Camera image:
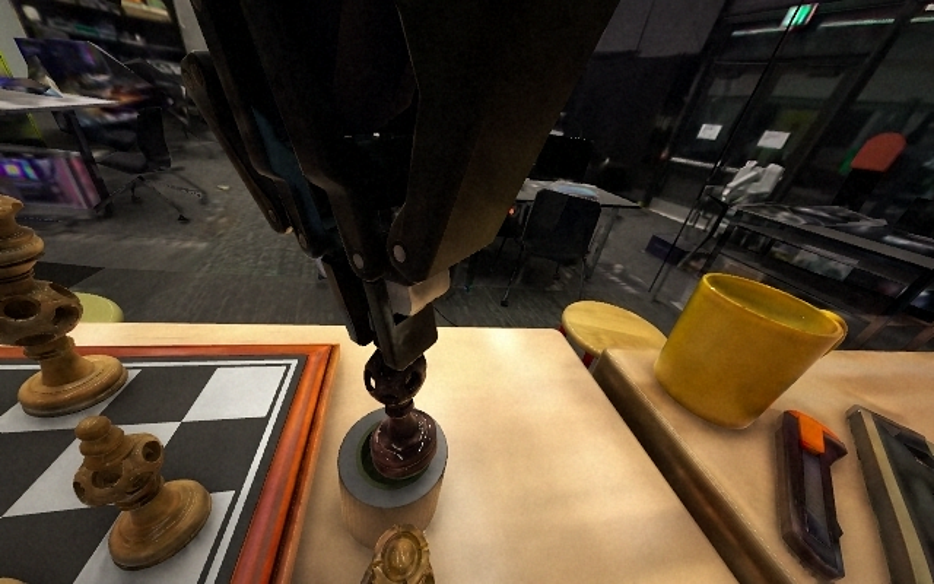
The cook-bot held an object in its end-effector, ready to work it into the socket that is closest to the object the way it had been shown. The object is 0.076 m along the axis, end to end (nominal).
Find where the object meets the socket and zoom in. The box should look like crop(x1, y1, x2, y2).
crop(310, 340, 500, 530)
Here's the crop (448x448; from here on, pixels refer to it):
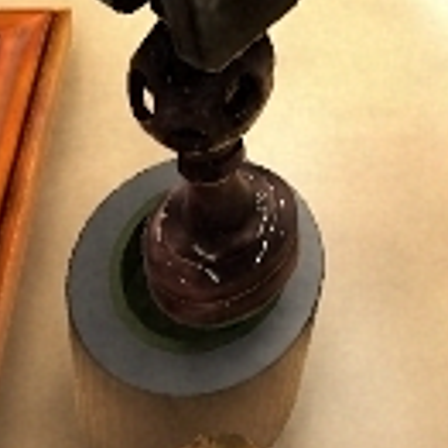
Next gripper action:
Tilt the object's upper end 9.5° right and 6.1° toward the camera, pivoting on its bottom. Shift the object 4.7 mm left and 3.1 mm away from the camera. Then guide it straight in.
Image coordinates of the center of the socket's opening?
(201, 256)
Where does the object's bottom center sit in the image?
(224, 254)
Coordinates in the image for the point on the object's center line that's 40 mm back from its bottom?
(202, 99)
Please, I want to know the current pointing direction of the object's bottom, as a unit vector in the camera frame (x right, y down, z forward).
[0.01, 0.91, 0.43]
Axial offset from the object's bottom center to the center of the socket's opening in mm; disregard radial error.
5.7 mm
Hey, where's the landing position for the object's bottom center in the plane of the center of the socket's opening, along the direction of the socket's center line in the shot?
(223, 271)
